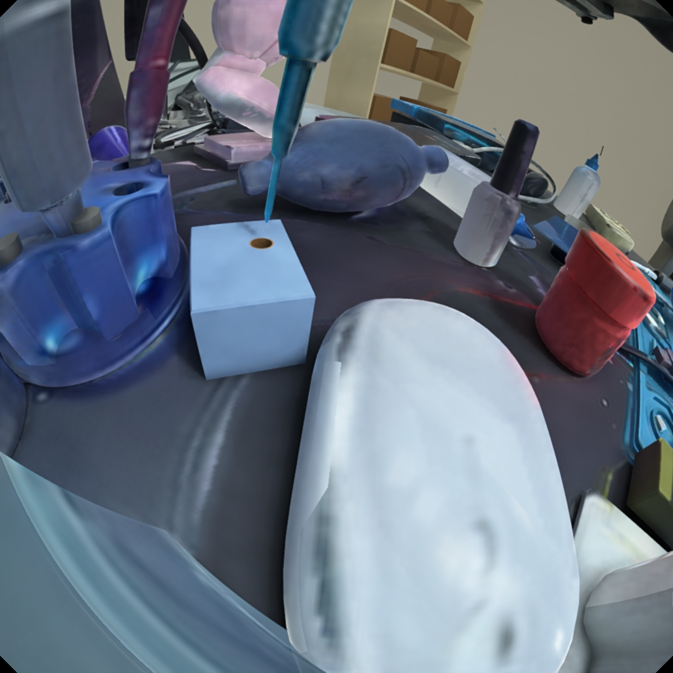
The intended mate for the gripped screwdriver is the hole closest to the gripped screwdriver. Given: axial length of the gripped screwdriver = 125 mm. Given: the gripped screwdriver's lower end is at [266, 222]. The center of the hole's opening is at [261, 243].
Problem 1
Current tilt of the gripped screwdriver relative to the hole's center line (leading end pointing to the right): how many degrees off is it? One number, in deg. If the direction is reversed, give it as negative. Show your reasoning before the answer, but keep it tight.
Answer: Leading end at [266, 222]
50 mm back along its center line: [310, 28]
If it were straight, that would be at [287, 24]
The difference has a component of 23.7 px to the right
At about 4.81 px/mm, that's 23.7 / 4.81 = 4.9 mm
Its upper end leans asin(4.9 / 50) = 6° that way, so its leading end points to the left
Answer: -6
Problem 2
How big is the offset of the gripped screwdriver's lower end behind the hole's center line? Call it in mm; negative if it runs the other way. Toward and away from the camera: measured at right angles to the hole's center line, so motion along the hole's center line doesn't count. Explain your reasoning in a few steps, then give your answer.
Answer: Leading end at [266, 222], hole at [261, 243]
Gap along the axis ≈ 5.4 mm
Pushed straight in, it lands at [265, 239]
Its miss has a component of 3.4 px away from the viewer
Scale that way ≈ 1.9 px/mm
Offset = 3.4 / 1.9 = 1.8 mm
Answer: 1.8
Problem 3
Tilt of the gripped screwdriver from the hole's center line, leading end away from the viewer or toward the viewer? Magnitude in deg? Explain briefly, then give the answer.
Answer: If it were straight, the gripped screwdriver would be seen about 62° from end-on
It's seen about 65° from end-on
Its upper end leans 65 - 62 = 3° away from the viewer, so its leading end points toward the viewer
Answer: toward, 3°
